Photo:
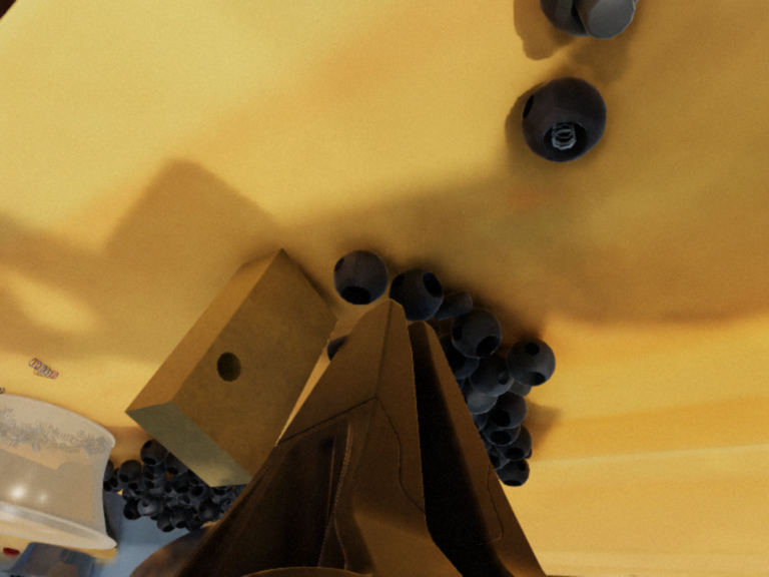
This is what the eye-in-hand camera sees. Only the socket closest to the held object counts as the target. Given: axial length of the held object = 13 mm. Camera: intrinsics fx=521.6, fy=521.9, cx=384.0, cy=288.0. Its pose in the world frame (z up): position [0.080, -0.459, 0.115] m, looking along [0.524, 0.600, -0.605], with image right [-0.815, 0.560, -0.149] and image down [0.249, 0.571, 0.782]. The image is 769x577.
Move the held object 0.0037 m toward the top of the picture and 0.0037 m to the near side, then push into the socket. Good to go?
Not yet. Swing the held object's rear end 5° toward the bottom of the picture and 4° to the near side, pivoting on its leading end. Then make that move, and push it straight in.
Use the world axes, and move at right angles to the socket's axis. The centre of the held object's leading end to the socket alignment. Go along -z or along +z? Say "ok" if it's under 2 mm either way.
ok
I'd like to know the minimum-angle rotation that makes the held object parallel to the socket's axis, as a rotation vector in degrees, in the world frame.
[0, 6, 0]
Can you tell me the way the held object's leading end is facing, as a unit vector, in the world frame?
[0.99, 0.00, 0.11]
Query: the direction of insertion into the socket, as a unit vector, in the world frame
[1.00, 0.00, 0.00]
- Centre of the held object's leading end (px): (336, 354)
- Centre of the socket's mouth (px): (229, 366)
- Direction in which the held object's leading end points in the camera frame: [-0.82, 0.34, 0.46]
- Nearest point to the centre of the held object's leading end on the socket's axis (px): (323, 342)
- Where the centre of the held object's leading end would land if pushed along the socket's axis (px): (242, 377)
